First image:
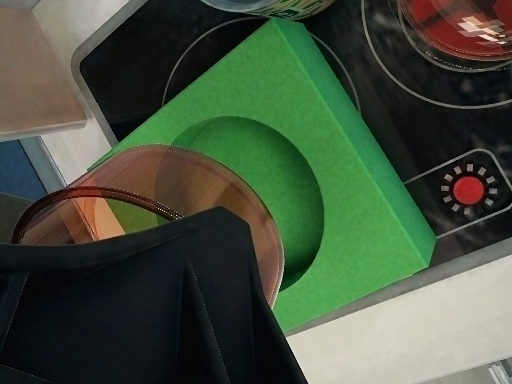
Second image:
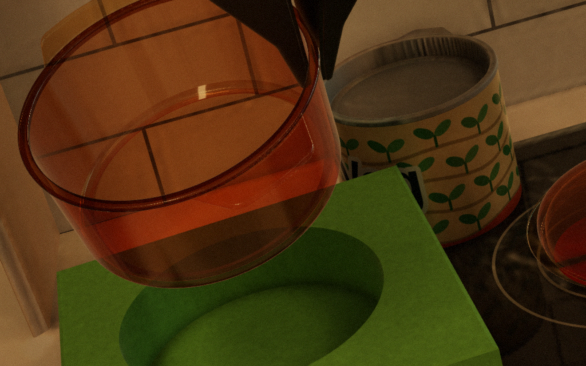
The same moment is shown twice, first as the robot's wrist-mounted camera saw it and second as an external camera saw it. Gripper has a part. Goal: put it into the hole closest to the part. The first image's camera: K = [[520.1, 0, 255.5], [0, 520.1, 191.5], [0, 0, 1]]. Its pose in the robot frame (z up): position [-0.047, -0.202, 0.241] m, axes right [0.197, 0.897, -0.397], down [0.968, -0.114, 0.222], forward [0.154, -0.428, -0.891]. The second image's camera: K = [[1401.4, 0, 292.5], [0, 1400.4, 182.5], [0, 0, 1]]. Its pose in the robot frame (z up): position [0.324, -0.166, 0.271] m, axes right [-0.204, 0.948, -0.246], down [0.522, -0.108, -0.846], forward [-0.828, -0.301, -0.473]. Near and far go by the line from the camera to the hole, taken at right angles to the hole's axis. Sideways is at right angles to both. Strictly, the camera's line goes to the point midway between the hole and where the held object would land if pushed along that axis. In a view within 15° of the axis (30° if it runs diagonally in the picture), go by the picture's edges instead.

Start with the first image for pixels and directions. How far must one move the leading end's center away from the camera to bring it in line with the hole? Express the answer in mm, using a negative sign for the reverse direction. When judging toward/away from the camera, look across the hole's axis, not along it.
-0.4

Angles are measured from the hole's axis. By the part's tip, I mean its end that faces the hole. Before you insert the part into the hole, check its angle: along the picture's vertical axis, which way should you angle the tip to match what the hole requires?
Down
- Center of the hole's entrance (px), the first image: [233, 210]
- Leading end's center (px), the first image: [181, 240]
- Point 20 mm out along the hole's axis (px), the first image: [211, 222]
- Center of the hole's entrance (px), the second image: [250, 302]
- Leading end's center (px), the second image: [209, 183]
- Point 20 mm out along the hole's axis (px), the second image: [232, 248]
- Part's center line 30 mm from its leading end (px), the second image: [175, 110]
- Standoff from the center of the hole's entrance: 42.8 mm
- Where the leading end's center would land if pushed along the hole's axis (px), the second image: [248, 302]
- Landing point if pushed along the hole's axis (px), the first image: [232, 210]
